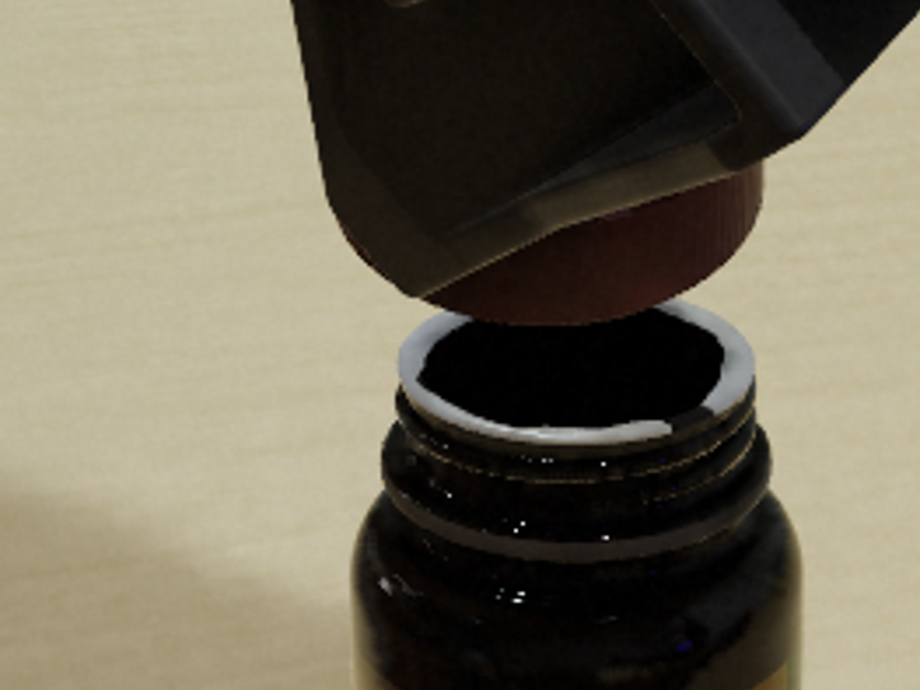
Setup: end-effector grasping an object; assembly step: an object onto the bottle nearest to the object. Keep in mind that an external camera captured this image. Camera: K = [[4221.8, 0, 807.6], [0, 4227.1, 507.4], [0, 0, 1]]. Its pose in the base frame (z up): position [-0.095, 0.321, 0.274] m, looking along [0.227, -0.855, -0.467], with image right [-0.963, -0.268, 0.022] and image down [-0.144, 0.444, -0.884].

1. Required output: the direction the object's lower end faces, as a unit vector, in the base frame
[0.08, -0.28, -0.96]
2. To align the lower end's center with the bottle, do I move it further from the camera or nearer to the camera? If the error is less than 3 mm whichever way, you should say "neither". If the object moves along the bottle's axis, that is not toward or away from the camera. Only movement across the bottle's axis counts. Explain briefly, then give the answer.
Lower end at [547, 181], bottle at [576, 357]
Gap along the axis ≈ 27.3 mm
Pushed straight on, it lands at [549, 441]
Its miss has a component of 83.8 px nearer to the camera
Scale that way ≈ 4.5 px/mm
Offset = 83.8 / 4.5 = 18.6 mm
Final answer: Further
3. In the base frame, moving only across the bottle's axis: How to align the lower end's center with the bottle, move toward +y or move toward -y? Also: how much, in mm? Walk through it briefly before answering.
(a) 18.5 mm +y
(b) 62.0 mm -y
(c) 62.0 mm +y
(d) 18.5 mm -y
Move to the right ≈ 2.6 mm, along [-0.95, -0.32, 0.00]
Move further from the camera ≈ 18.6 mm, along [0.32, -0.95, 0.00]
y: 2.6 × -0.32 + 18.6 × -0.95 = -18.5 mm
Final answer: d
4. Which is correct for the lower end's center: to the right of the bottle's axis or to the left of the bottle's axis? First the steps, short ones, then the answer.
Lower end at [547, 181], bottle at [576, 357]
Gap along the axis ≈ 27.3 mm
Pushed straight on, it lands at [549, 441]
Its miss has a component of 26.9 px to the left
Scale that way ≈ 10.14 px/mm
Offset = 26.9 / 10.14 = 2.7 mm
Final answer: Left
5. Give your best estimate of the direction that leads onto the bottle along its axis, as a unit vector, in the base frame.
[0.00, 0.00, -1.00]
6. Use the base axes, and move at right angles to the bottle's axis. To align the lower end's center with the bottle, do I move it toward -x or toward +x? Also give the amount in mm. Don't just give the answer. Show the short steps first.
Move to the right ≈ 2.6 mm, along [-0.95, -0.32, 0.00]
Move further from the camera ≈ 18.6 mm, along [0.32, -0.95, 0.00]
x: 2.6 × -0.95 + 18.6 × 0.32 = 3.5 mm
Final answer: +x, 3.5 mm
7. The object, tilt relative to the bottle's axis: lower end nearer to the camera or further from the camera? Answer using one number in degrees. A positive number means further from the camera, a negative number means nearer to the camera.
17
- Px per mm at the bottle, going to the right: 9.9
